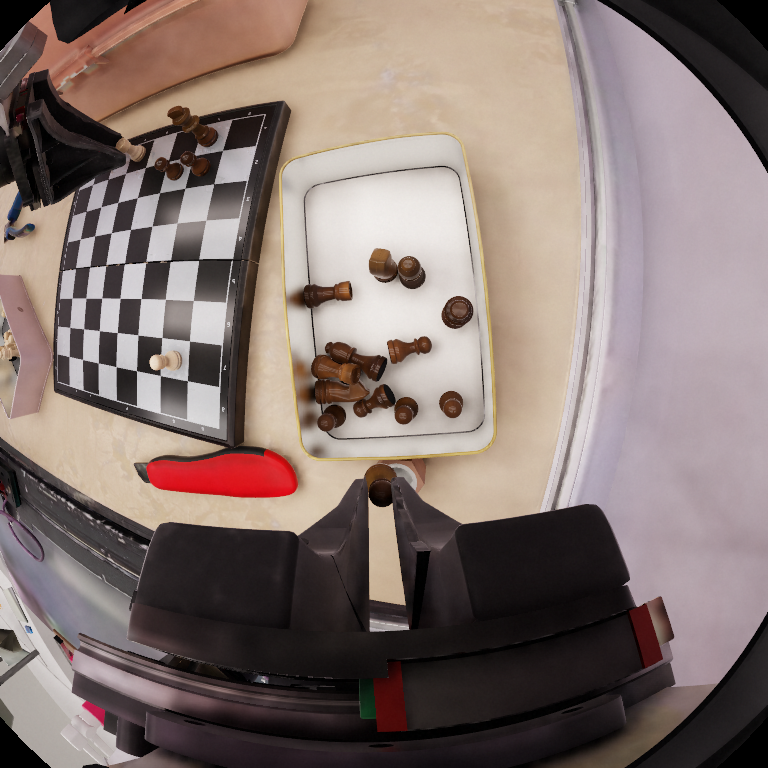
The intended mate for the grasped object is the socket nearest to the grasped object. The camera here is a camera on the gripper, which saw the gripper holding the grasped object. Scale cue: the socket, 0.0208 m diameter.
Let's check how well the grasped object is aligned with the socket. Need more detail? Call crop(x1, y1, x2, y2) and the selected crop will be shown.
crop(300, 330, 490, 520)
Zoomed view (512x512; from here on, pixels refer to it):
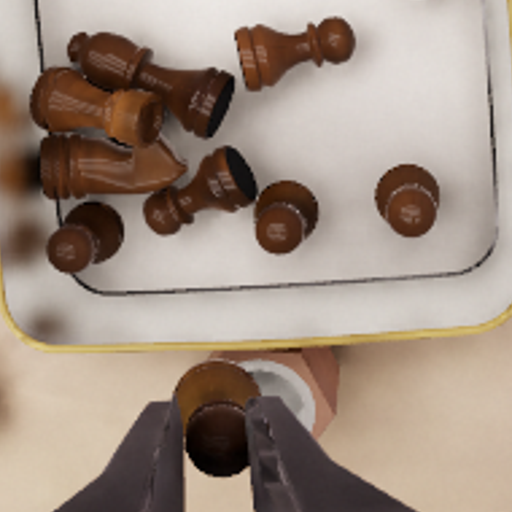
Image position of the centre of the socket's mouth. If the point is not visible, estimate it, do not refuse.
[260, 410]
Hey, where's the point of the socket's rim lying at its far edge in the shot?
[247, 448]
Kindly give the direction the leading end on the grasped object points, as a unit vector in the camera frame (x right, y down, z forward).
[-0.05, -0.03, 1.00]
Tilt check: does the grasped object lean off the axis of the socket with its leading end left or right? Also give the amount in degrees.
9° left
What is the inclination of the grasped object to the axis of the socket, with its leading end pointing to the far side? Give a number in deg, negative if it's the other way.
8
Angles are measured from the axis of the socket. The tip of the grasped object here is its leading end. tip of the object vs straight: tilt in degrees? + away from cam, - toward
+8°
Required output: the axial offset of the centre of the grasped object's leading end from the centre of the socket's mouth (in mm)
46.7
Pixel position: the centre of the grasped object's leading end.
[216, 398]
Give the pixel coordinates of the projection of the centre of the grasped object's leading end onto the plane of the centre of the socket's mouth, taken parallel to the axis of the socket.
[247, 321]
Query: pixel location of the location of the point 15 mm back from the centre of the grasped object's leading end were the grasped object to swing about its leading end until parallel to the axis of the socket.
[202, 432]
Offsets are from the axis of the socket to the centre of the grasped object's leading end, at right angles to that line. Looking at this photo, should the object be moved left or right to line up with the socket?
It should be moved right.
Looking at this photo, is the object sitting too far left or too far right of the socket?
It's sitting too far left.
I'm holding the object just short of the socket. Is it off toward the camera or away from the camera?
It's off toward the camera.
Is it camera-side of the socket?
Yes.
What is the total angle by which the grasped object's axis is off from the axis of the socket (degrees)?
12
